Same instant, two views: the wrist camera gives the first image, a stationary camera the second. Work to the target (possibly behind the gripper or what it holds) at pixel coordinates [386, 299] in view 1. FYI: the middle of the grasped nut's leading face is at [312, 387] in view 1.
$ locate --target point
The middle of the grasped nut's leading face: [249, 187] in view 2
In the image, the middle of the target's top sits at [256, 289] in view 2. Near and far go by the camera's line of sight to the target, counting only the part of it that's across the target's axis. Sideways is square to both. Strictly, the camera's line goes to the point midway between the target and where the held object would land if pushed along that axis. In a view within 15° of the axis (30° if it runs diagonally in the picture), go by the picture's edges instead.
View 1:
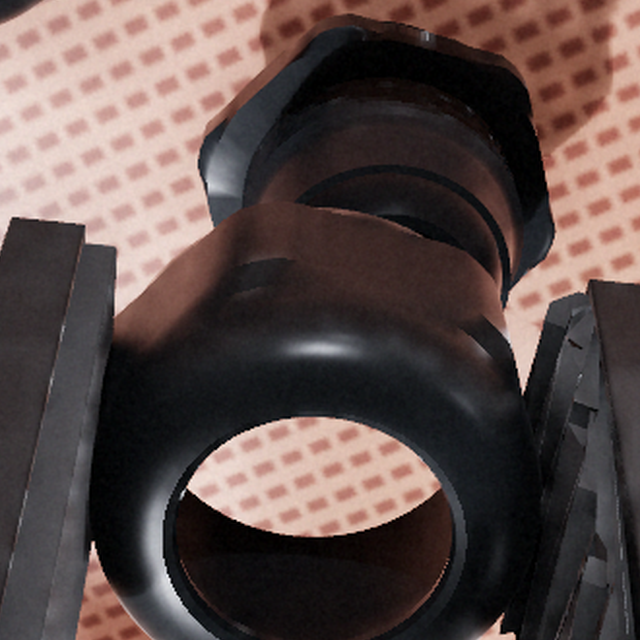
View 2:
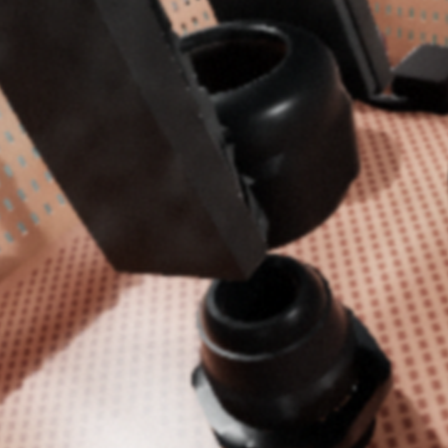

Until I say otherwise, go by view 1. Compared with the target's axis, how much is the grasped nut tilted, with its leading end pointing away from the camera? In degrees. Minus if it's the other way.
2

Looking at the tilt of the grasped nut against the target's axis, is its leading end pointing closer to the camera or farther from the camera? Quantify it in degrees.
2° farther
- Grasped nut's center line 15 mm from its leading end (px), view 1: [313, 469]
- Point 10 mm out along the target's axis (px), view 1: [391, 345]
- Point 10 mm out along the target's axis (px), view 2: [243, 250]
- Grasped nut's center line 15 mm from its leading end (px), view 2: [231, 117]
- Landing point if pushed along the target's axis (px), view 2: [271, 260]
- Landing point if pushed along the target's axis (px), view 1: [312, 299]

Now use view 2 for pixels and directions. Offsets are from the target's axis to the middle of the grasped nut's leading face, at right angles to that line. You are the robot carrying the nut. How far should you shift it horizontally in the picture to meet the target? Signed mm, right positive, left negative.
-4.5 mm

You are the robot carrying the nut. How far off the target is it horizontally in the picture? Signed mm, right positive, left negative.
+4.5 mm

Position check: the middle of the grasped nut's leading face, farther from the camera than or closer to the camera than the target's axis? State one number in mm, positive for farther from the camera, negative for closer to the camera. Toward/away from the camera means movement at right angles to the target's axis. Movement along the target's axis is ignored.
6.5

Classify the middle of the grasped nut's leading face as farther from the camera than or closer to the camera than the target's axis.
Farther
